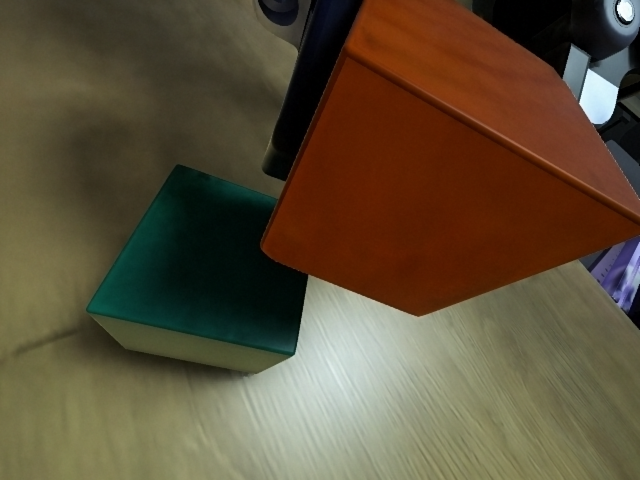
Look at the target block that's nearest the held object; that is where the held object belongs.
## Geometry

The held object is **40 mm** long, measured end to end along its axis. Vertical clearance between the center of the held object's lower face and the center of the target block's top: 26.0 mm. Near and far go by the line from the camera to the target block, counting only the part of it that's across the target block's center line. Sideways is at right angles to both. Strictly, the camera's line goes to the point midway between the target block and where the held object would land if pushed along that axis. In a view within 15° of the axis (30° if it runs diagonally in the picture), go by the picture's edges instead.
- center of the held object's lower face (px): (355, 219)
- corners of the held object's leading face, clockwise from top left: (304, 139), (420, 196), (418, 318), (255, 254)
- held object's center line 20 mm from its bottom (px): (404, 163)
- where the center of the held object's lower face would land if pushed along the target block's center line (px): (317, 262)
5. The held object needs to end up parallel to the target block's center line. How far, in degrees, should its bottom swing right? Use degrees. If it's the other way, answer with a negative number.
0.0
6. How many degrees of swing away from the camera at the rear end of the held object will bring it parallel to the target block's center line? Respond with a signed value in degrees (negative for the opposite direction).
0.6
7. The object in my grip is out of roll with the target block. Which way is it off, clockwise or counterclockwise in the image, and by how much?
Clockwise, by 5.4°.
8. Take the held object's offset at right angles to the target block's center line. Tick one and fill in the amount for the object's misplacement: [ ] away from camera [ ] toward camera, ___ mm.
Away from camera, 10.6 mm
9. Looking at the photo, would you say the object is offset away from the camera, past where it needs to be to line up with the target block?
Yes
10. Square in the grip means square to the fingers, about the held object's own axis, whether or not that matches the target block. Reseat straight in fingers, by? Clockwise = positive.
-5.5°
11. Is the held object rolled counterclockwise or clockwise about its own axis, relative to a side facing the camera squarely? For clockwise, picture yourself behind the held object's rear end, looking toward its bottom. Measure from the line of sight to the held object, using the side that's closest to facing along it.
counterclockwise
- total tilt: 0.6°
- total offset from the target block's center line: 27.2 mm
